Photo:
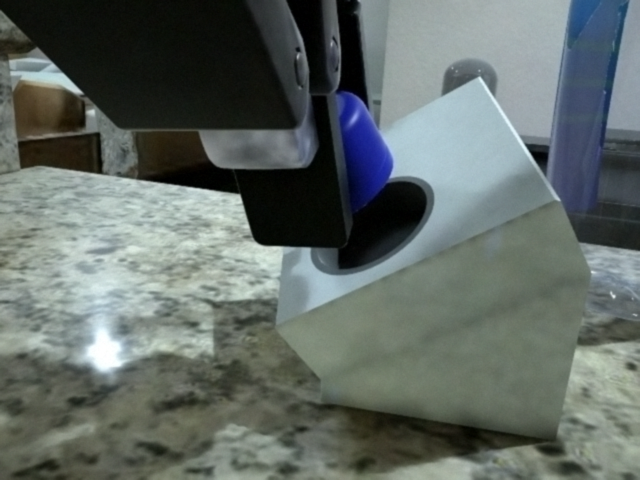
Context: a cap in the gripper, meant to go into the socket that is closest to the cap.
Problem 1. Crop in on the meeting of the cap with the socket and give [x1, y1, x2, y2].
[210, 120, 440, 350]
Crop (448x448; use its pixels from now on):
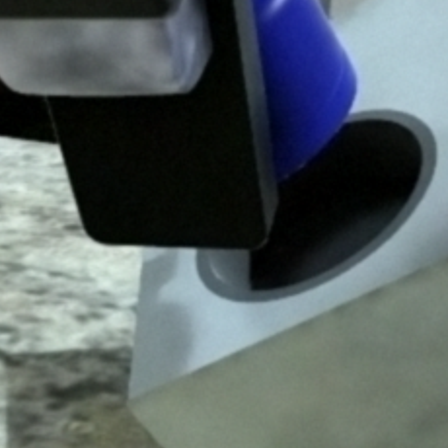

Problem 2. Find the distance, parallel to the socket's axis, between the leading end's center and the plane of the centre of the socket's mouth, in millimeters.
15 mm

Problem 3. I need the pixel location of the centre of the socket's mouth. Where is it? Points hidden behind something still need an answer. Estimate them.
x=310, y=200

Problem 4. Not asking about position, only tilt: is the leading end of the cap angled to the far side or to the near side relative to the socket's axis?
Far side

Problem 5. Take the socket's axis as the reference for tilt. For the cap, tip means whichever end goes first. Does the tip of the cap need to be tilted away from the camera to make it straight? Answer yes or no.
no

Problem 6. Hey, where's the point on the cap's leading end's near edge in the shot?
x=281, y=183

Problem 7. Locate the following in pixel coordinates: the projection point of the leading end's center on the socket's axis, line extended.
x=254, y=116

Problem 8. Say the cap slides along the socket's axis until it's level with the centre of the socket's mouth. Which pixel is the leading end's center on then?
x=301, y=211

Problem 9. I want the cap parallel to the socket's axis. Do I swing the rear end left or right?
Left

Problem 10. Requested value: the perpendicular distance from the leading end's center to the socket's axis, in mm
2

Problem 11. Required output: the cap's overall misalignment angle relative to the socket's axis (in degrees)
4.9
